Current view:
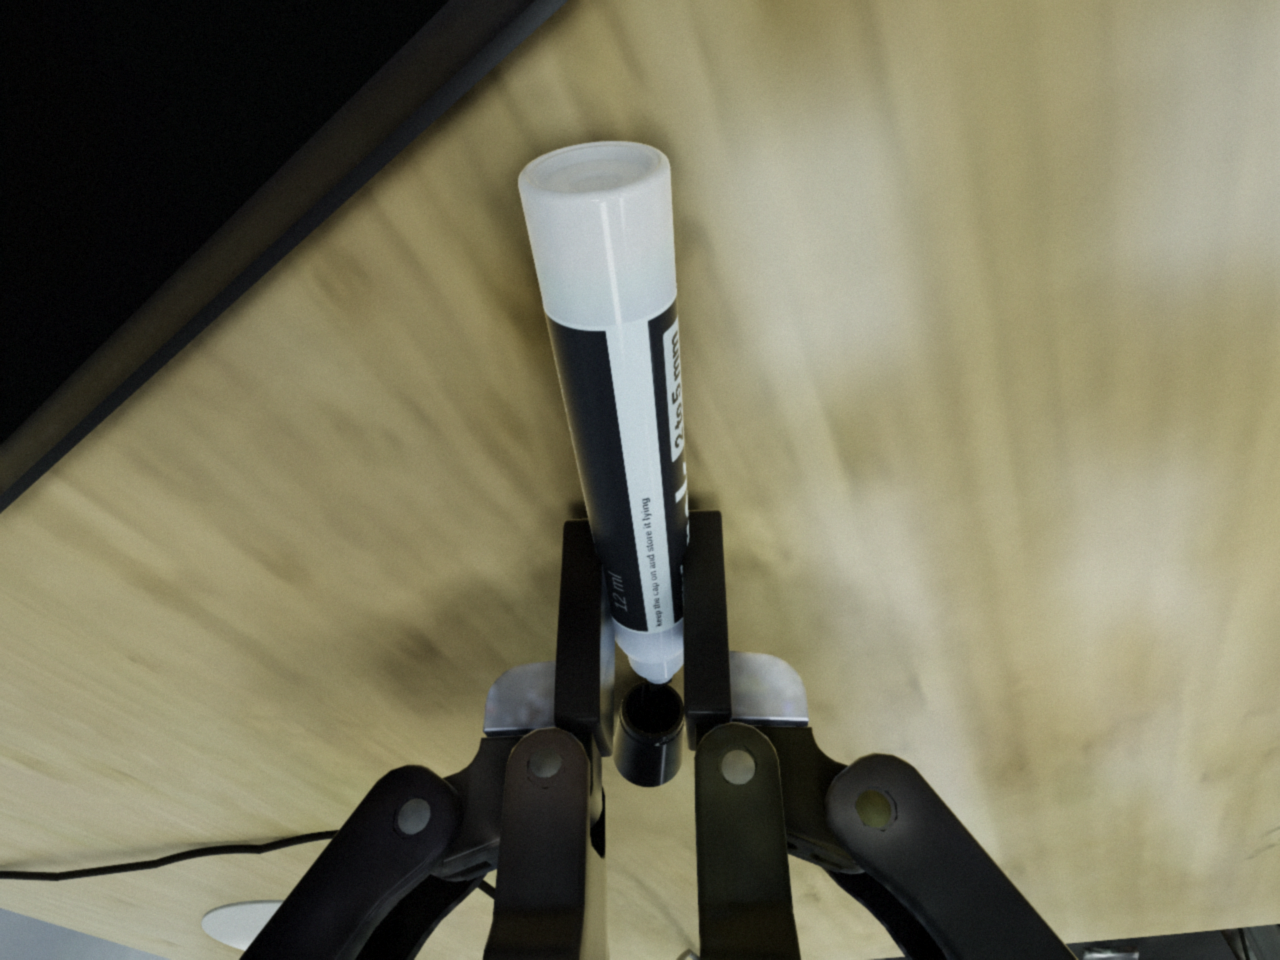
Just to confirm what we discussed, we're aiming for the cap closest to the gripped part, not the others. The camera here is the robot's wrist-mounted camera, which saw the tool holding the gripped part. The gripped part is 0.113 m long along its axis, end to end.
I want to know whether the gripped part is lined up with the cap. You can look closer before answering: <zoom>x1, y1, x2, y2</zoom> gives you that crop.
<zoom>560, 630, 770, 840</zoom>
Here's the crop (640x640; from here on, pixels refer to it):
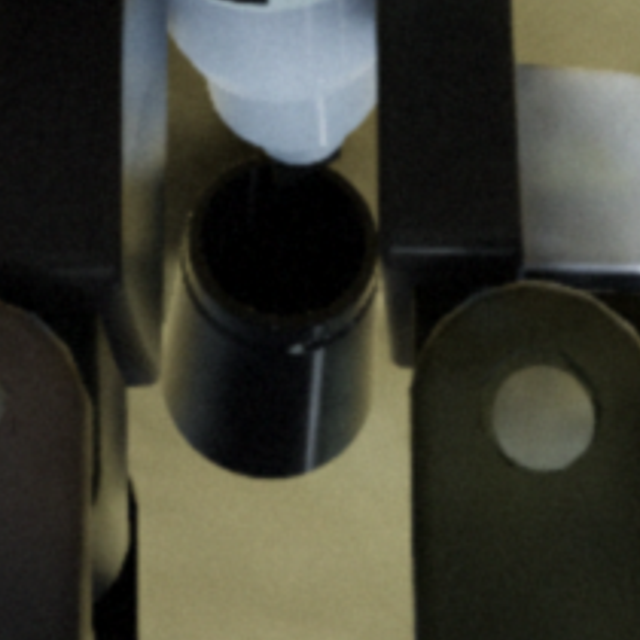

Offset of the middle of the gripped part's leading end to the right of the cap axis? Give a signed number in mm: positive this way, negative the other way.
+0.4

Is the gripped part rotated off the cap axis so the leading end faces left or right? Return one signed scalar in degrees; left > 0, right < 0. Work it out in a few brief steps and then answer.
Leading end at [296, 176]
10 mm back along its center line: [285, 100]
If it were straight, that would be at [304, 101]
The difference has a component of 19.3 px left
At about 14.33 px/mm, that's 19.3 / 14.33 = 1.3 mm
Its back end leans asin(1.3 / 10) = 7° that way, so its leading end points right
=> -7

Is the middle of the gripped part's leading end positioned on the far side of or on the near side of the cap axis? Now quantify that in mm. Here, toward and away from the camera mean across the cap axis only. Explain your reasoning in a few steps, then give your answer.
Leading end at [296, 176], cap at [283, 237]
Gap along the axis ≈ 14.5 mm
Pushed straight in, it lands at [284, 274]
Its miss has a component of 36.3 px to the near side
Scale that way ≈ 11.8 px/mm
Offset = 36.3 / 11.8 = 3.1 mm
=> near side, 3.1 mm

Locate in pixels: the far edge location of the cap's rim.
[291, 164]

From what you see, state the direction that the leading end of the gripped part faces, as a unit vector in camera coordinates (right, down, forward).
[0.09, 0.73, 0.68]

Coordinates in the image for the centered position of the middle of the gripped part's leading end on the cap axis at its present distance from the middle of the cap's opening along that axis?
[294, 138]
